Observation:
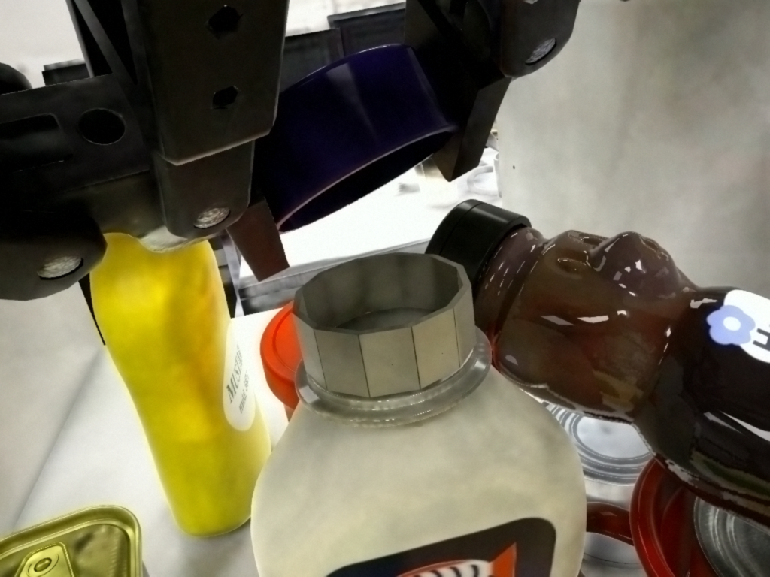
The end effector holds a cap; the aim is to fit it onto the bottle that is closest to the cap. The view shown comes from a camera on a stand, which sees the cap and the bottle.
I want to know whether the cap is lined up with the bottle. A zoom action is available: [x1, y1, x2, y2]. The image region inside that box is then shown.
[140, 80, 510, 450]
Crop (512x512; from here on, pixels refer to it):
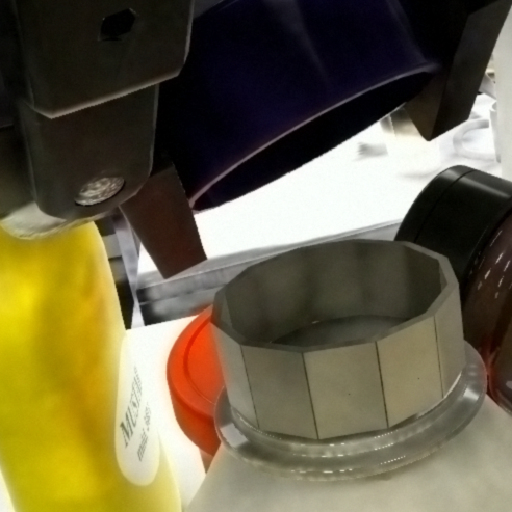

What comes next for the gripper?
Tilt the cap's tail end 19 degrees right and 23 degrees to the near side, pivoting on its lower end. Shift the cap 3 mm to the near side. Then slide it straight on.

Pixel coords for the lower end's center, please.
(313, 146)

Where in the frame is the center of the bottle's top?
(332, 287)

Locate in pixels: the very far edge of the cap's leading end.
(331, 154)

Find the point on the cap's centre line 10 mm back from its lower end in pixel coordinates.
(277, 80)

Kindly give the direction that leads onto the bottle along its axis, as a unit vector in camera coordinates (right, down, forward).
[0.15, 0.89, 0.42]

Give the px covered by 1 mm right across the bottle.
7.1

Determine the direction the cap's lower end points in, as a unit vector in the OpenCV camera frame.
[0.48, 0.88, 0.04]

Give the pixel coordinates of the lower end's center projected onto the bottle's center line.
(310, 153)

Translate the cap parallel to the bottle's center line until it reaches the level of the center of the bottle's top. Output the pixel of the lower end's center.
(334, 277)
